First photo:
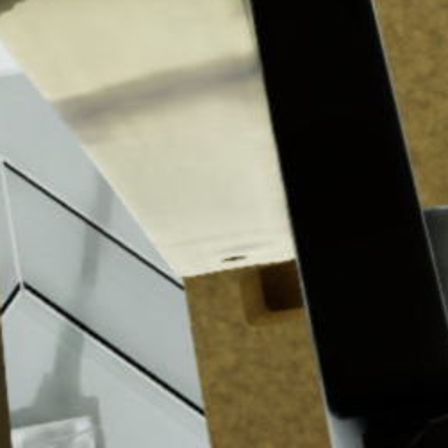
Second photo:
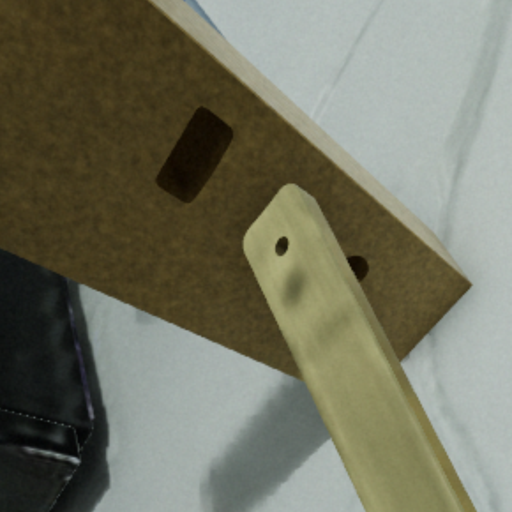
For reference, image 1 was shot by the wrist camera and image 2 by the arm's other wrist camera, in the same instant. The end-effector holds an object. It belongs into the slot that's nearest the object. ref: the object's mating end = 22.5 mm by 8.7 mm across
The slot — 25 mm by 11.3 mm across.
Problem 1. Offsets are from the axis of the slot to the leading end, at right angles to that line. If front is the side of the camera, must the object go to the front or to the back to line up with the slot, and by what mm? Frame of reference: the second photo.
To the front, 5 mm.
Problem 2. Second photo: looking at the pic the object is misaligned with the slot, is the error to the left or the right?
to the right
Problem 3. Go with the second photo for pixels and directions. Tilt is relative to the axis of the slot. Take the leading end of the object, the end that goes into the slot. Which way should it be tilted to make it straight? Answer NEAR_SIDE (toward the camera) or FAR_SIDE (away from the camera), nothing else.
FAR_SIDE
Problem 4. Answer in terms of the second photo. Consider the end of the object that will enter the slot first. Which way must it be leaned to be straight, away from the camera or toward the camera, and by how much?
Away from the camera, 10.6°
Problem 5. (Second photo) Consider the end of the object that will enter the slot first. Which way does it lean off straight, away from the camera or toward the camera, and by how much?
Toward the camera, 10.6°
